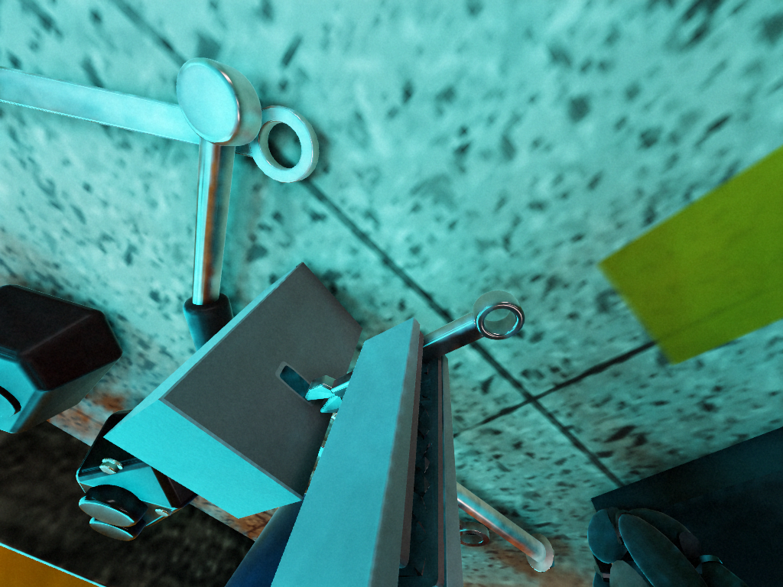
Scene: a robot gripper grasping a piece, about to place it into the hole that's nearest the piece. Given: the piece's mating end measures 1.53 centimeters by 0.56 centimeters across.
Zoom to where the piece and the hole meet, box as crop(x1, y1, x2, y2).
crop(250, 320, 370, 440)
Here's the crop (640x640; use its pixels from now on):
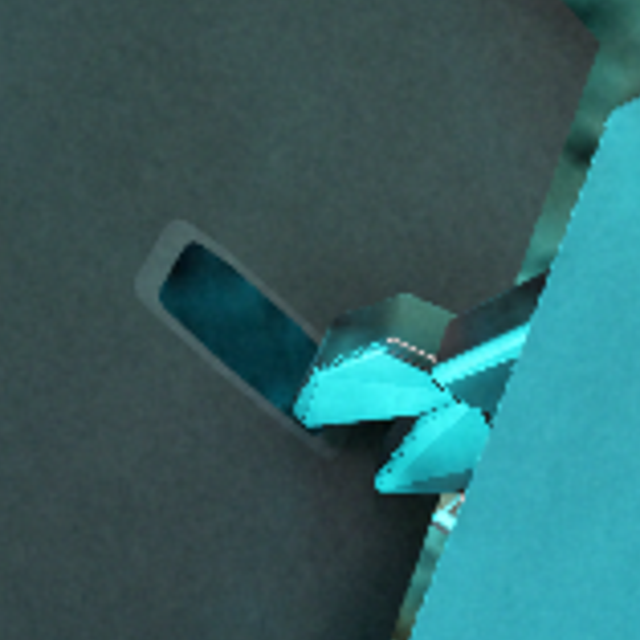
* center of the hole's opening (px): [256, 338]
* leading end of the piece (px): [346, 430]
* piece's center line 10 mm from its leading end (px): [447, 382]
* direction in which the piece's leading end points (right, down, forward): [-0.80, 0.47, 0.37]
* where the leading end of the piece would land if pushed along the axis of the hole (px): [334, 436]
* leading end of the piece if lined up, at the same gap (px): [268, 332]
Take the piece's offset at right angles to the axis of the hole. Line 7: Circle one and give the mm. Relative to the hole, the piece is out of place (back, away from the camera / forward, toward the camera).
Back, away from the camera, 3.3 mm
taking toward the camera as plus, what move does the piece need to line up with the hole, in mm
+3.3 mm
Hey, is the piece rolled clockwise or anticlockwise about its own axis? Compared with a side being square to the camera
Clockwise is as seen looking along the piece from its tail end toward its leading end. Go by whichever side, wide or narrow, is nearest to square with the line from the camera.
anticlockwise
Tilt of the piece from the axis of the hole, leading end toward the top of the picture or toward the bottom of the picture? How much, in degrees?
0 degrees
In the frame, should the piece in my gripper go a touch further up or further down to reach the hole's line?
up
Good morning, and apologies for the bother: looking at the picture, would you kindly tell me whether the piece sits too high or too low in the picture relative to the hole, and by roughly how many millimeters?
Too low, by 8.5 mm
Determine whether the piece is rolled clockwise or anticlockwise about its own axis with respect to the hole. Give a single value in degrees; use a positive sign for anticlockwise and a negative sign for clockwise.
1
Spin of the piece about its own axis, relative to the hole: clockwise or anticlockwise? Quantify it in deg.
1 degree anticlockwise
